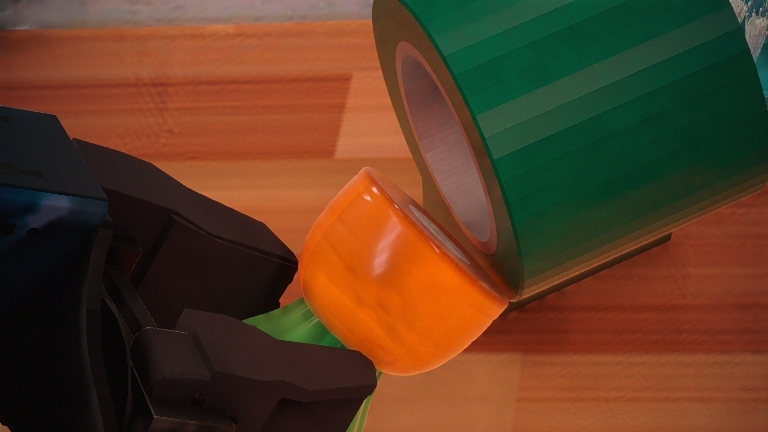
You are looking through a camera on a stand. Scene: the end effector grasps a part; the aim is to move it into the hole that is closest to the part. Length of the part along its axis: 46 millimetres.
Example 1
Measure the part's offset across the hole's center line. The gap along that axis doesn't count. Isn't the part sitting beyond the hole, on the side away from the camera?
No
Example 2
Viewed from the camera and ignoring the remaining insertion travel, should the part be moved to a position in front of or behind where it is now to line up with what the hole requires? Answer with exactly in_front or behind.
behind
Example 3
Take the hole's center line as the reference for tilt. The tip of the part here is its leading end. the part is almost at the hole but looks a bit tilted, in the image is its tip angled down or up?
its tip is angled up.
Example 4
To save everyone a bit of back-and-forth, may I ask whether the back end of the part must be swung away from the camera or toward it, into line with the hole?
Toward
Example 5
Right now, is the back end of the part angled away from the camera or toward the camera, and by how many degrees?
Away from the camera, 16.3 degrees
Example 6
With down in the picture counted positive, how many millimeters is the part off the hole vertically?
14.1 mm
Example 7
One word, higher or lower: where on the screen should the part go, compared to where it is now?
higher
